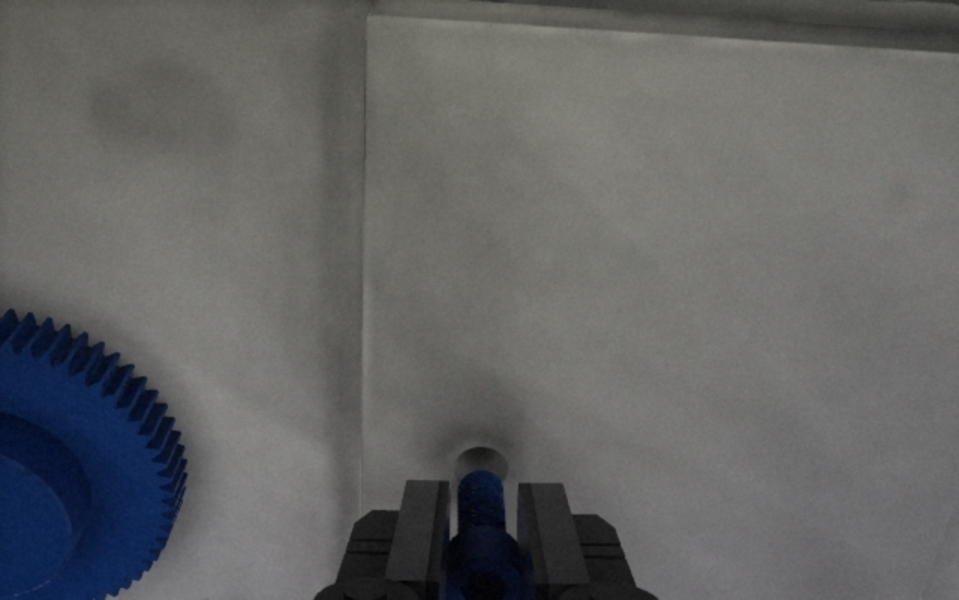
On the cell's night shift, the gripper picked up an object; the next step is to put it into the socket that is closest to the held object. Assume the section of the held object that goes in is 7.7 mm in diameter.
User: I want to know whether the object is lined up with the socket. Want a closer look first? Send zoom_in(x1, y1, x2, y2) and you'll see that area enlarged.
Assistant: zoom_in(380, 380, 600, 600)
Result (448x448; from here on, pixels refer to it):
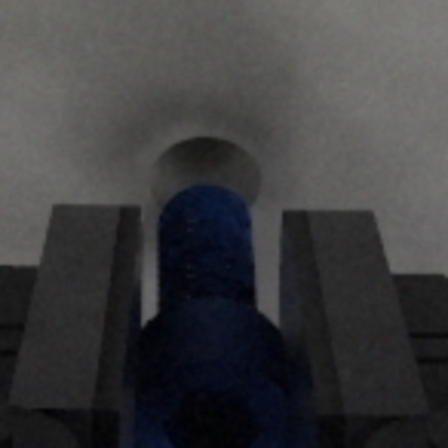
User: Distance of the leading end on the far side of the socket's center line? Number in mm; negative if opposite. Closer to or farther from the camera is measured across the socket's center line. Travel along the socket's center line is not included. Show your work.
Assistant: Leading end at (204, 222), socket at (204, 183)
Gap along the axis ≈ 1.1 mm
Pushed straight in, it lands at (204, 213)
Its miss has a component of 30.1 px further from the camera
Scale that way ≈ 9.5 px/mm
Offset = 30.1 / 9.5 = 3.2 mm
Answer: 3.2
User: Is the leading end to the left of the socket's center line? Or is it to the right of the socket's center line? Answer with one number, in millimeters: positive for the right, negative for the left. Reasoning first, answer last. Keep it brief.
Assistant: Leading end at (204, 222), socket at (204, 183)
Gap along the axis ≈ 1.1 mm
Pushed straight in, it lands at (204, 213)
Its miss has a component of 0.7 px to the left
Scale that way ≈ 11.97 px/mm
Offset = 0.7 / 11.97 = 0.1 mm
Answer: -0.1
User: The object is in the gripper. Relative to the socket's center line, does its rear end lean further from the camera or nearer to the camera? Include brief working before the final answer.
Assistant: If it were straight, the object would be seen about 39° from end-on
It's seen about 34° from end-on
Its rear end leans 39 - 34 = 5° nearer to the camera, so its leading end points further from the camera
Answer: Nearer
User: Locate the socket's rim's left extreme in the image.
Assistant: (150, 184)
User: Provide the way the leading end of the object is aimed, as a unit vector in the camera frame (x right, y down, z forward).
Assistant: [-0.02, -0.39, 0.92]
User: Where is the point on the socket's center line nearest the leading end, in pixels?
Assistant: (204, 192)
